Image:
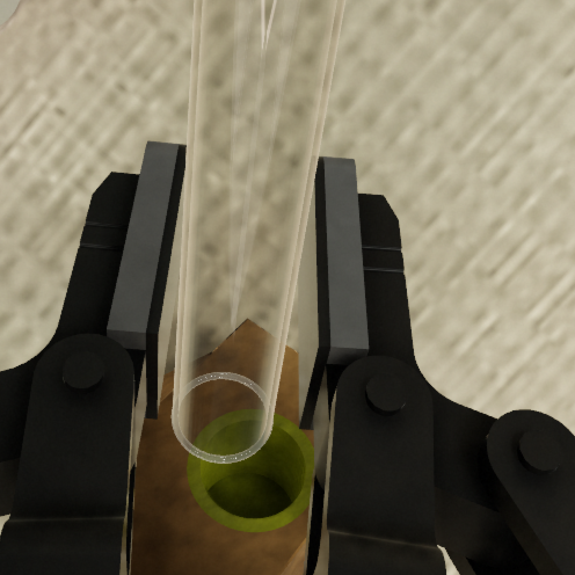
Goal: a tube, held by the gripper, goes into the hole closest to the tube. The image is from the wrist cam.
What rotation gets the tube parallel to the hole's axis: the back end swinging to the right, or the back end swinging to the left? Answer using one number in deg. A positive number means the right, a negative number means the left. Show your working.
Leading end at x=222, y=417
50 mm back along its center line: x=242, y=243
If it were straight, that would be at x=236, y=244
The difference has a component of 5.6 px to the right
At about 6.05 px/mm, that's 5.6 / 6.05 = 0.9 mm
Its back end leans asin(0.9 / 50) = 1° that way, so its leading end points to the left
=> -1
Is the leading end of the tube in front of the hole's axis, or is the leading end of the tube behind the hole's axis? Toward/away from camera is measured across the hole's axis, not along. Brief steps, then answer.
Leading end at x=222, y=417, hole at x=253, y=467
Gap along the axis ≈ 8.2 mm
Pushed straight in, it lands at x=220, y=440
Its miss has a component of 23.4 px away from the viewer
Scale that way ≈ 4.51 px/mm
Offset = 23.4 / 4.51 = 5.2 mm
=> Behind
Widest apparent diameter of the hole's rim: 106 px
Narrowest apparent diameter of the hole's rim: 98 px
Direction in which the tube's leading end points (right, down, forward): [-0.11, 0.79, 0.61]
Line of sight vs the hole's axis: 30°
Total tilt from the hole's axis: 1°
